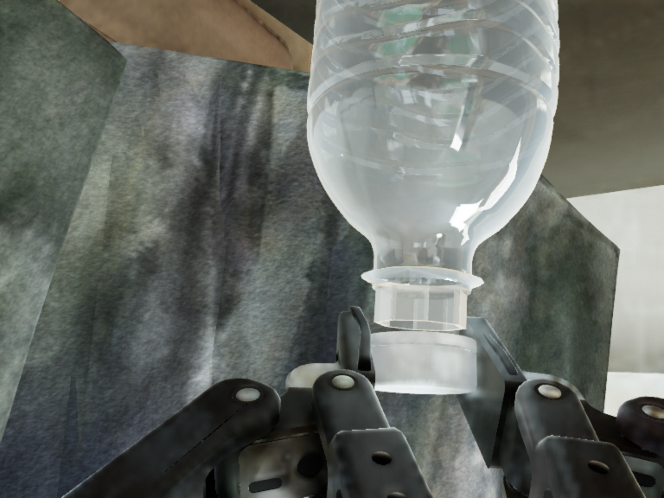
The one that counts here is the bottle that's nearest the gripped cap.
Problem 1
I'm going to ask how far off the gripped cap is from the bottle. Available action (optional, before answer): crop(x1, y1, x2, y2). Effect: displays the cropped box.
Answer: crop(340, 250, 530, 440)
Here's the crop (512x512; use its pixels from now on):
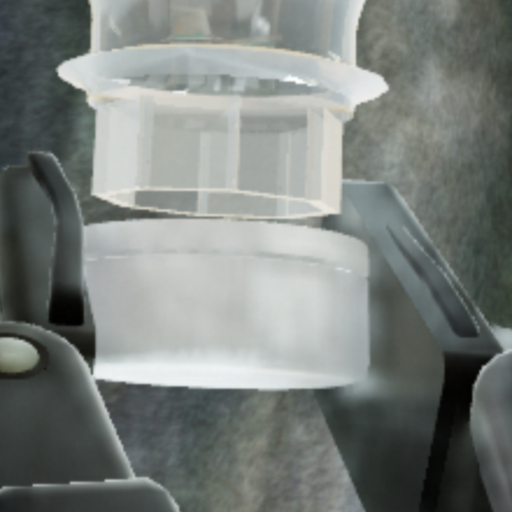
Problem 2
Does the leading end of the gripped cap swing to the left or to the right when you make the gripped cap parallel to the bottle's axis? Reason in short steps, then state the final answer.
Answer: Leading end at (210, 243)
10 mm back along its center line: (209, 353)
If it were straight, that would be at (205, 353)
The difference has a component of 3.5 px to the right
At about 11.05 px/mm, that's 3.5 / 11.05 = 0.3 mm
Its rear end leans asin(0.3 / 10) = 2° that way, so its leading end points to the left
Answer: right
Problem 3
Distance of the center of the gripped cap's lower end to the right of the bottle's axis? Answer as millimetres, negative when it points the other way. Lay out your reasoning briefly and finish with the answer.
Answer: Leading end at (210, 243), bottle at (216, 204)
Gap along the axis ≈ 3.9 mm
Pushed straight on, it lands at (212, 201)
Its miss has a component of 4.6 px to the left
Scale that way ≈ 10.75 px/mm
Offset = 4.6 / 10.75 = 0.4 mm
Answer: -0.4
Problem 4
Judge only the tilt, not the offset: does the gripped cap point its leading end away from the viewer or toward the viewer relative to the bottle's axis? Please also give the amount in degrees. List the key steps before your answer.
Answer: If it were straight, the gripped cap would be seen about 85° from end-on
It's seen about 81° from end-on
Its rear end leans 85 - 81 = 4° toward the viewer, so its leading end points away from the viewer
Answer: away, 4 degrees
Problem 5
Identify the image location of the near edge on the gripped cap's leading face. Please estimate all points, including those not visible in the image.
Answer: (211, 218)
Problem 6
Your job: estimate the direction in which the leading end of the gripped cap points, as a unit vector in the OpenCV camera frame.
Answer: [0.05, -0.96, 0.29]
